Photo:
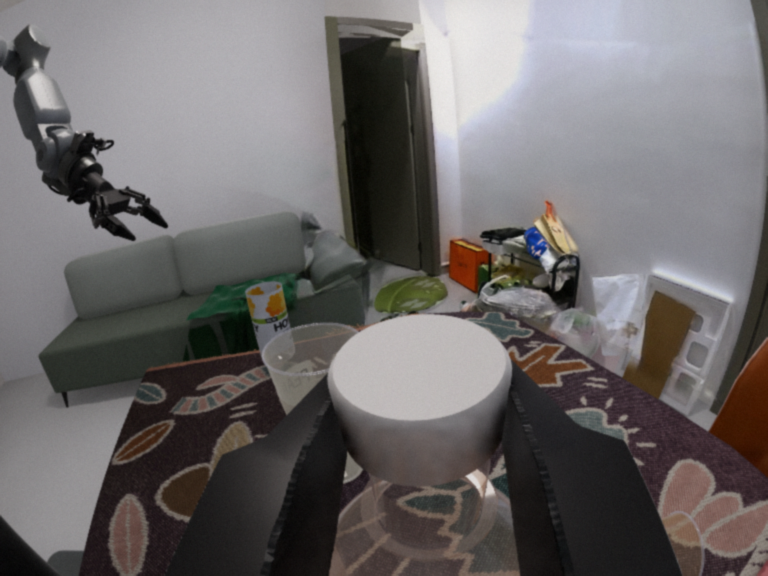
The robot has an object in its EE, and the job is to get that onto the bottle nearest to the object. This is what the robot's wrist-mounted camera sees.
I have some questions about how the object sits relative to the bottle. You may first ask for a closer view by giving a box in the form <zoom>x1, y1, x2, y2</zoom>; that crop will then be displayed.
<zoom>200, 236, 540, 576</zoom>
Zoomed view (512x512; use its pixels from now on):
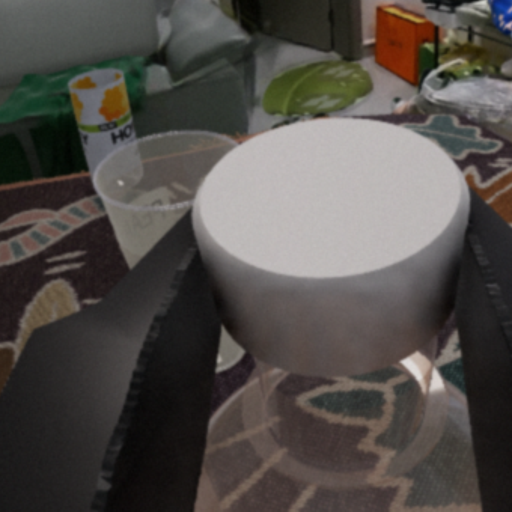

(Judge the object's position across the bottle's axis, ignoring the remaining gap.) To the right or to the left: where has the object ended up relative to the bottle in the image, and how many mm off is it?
To the left, 1.4 mm

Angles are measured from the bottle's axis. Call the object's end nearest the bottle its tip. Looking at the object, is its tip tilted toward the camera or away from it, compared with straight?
away

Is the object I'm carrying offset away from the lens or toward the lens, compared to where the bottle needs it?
It's offset toward the lens.

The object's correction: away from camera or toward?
Away from the camera.

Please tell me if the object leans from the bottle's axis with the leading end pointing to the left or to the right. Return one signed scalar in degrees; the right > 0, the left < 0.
+1

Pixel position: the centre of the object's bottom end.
(335, 275)

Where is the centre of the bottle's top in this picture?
(346, 395)

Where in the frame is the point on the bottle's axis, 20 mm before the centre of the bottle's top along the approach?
(346, 322)

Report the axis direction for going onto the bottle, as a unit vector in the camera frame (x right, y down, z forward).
[0.08, 0.93, 0.35]

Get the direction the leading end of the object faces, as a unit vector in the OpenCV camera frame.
[0.11, 0.90, 0.42]

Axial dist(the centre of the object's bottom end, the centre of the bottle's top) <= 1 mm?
no

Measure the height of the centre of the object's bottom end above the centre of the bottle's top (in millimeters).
33.5

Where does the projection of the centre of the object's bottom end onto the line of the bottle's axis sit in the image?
(345, 256)

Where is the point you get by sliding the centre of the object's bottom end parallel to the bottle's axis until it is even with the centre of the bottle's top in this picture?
(338, 412)

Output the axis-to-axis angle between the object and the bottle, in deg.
4
